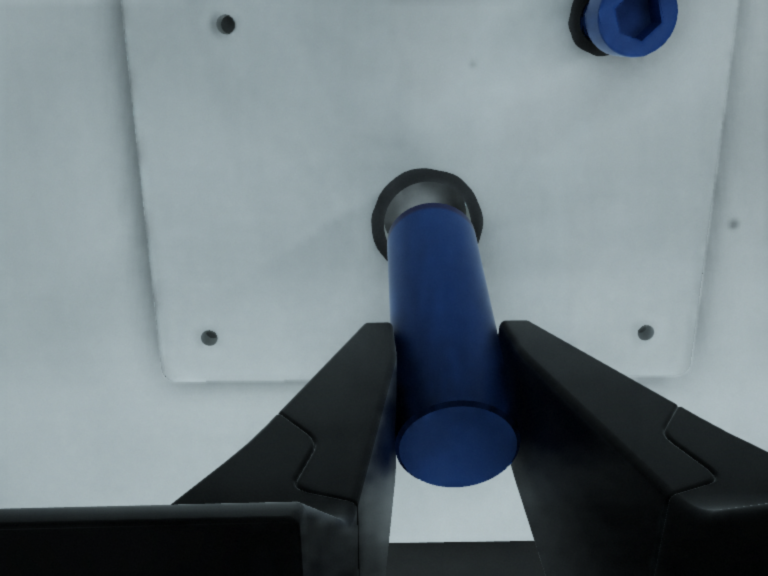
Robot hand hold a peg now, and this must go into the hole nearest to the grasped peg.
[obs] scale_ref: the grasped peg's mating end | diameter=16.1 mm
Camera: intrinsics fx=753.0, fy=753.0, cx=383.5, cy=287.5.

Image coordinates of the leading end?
(431, 240)

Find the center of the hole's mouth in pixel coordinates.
(427, 224)

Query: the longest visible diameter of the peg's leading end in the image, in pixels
89 px

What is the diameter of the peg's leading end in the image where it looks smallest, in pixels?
74 px

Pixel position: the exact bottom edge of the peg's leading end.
(429, 276)

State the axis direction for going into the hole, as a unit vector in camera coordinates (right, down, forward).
[-0.01, -0.31, 0.95]

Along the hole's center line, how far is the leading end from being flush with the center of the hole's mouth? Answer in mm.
Can't tell exactly from nearly end-on: about 1 to 17 mm. A look from the side would help.

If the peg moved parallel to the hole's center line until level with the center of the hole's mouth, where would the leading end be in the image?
(426, 224)

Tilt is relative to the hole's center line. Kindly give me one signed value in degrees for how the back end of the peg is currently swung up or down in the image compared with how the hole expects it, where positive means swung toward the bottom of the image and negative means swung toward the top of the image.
+17°

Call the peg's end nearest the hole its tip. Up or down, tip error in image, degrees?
Up 17°
